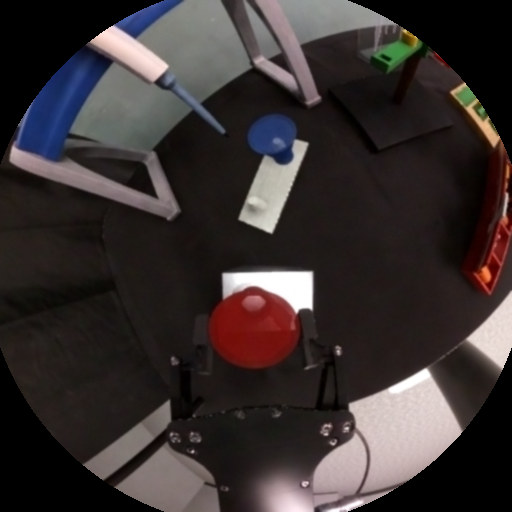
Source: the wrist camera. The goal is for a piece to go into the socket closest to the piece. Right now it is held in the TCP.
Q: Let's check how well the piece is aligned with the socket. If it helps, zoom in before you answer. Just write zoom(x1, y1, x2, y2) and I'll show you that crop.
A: zoom(200, 240, 300, 340)
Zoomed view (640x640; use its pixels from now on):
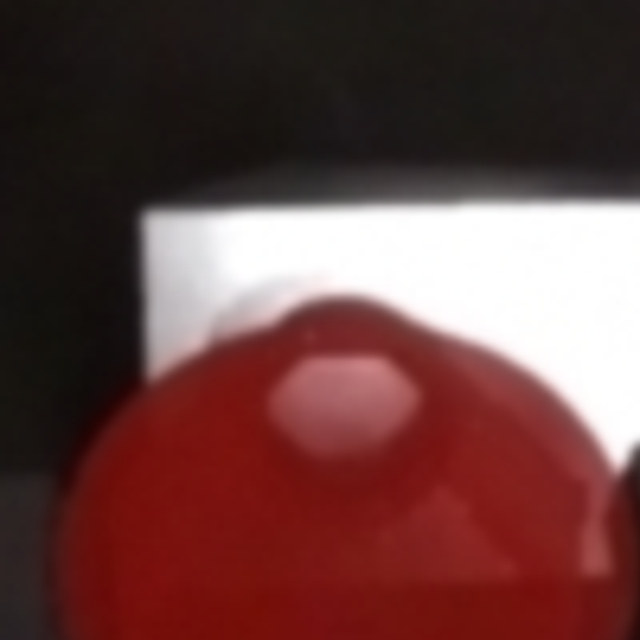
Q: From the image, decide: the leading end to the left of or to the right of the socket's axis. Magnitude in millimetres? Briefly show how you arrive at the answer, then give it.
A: Leading end at (344, 388), socket at (323, 387)
Gap along the axis ≈ 1.3 mm
Pushed straight in, it lands at (344, 386)
Its miss has a component of 21.2 px to the right
Scale that way ≈ 7.39 px/mm
Offset = 21.2 / 7.39 = 2.9 mm
Final answer: Right, 2.9 mm
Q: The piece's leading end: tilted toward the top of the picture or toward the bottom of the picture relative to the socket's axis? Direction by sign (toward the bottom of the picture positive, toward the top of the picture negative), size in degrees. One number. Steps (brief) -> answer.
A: Leading end at (344, 388)
50 mm back along its center line: (348, 548)
If it were straight, that would be at (351, 499)
The difference has a component of 49.5 px toward the bottom of the picture
At about 9.87 px/mm, that's 49.5 / 9.87 = 5.0 mm
Its tail end leans asin(5.0 / 50) = 6° that way, so its leading end points toward the top of the picture
Final answer: -6
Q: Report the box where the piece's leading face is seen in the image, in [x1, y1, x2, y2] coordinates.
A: [244, 292, 443, 479]
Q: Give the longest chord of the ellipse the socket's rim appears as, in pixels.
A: 251 px
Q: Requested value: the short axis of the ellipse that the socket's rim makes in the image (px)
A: 242 px
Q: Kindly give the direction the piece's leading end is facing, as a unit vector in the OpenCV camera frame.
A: [-0.02, -0.07, 1.00]
